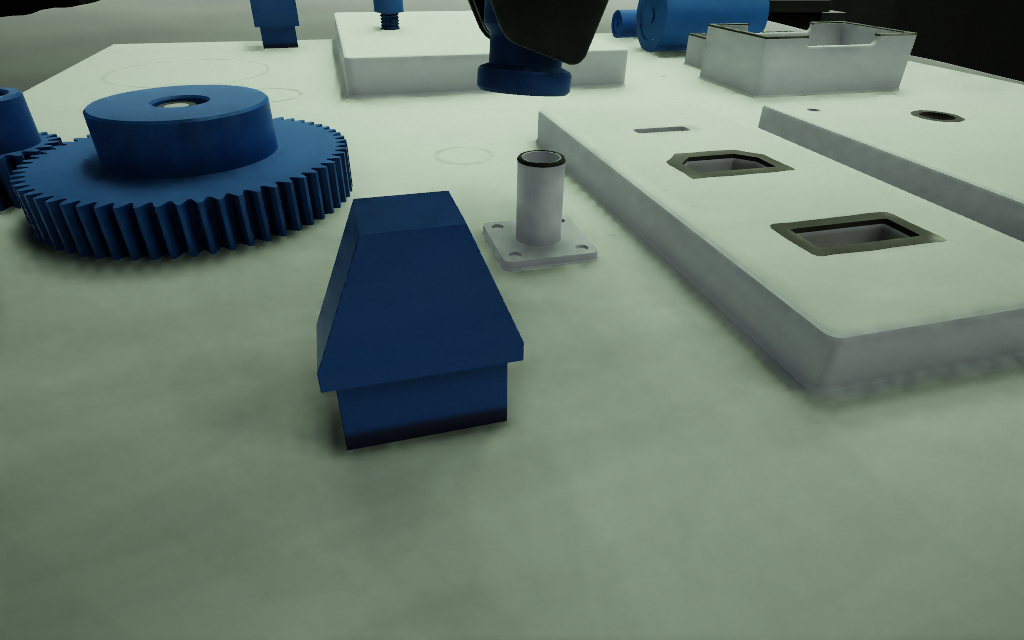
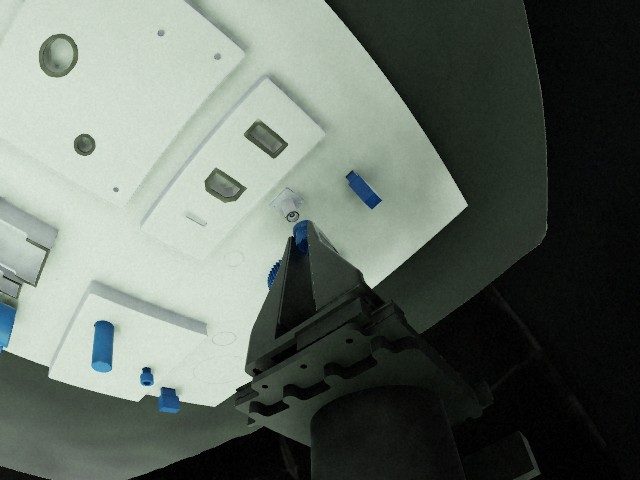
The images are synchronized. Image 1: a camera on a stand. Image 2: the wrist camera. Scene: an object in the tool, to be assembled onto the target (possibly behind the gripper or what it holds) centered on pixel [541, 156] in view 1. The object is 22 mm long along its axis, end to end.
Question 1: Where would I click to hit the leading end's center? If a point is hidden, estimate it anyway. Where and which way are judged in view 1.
(523, 91)
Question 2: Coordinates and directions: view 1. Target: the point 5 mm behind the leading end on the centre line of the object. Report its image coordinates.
(525, 57)
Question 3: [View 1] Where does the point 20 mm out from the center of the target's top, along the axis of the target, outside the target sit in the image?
(546, 27)
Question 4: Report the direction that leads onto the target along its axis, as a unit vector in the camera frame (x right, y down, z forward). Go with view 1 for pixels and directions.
[-0.01, 0.84, 0.53]
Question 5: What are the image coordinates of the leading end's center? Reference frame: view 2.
(304, 229)
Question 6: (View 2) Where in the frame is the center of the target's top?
(293, 217)
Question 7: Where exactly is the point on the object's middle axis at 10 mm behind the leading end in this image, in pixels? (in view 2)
(307, 240)
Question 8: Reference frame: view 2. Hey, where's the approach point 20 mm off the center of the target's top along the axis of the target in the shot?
(302, 237)
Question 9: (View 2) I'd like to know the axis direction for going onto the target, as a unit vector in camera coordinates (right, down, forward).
[-0.33, -0.63, 0.70]
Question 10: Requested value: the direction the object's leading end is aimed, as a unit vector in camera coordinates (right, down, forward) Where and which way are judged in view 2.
[-0.20, -0.65, 0.73]
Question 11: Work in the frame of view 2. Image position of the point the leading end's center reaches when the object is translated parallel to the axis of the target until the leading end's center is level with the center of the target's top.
(299, 218)
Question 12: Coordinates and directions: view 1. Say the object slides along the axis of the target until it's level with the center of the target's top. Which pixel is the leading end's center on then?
(521, 161)
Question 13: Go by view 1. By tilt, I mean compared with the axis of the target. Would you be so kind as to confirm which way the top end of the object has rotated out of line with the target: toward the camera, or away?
Away
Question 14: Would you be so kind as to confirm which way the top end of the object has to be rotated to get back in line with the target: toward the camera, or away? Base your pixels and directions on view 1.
Toward
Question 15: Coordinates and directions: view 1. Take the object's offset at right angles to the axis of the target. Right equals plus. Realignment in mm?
3.3 mm
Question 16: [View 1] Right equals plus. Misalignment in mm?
-3.3 mm
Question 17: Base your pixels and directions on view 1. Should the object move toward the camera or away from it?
away
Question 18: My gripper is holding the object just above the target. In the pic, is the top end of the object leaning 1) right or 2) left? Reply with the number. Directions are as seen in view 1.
1
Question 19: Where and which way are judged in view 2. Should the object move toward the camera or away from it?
toward
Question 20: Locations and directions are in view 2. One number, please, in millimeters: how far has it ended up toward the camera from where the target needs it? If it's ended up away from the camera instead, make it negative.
-3.0 mm
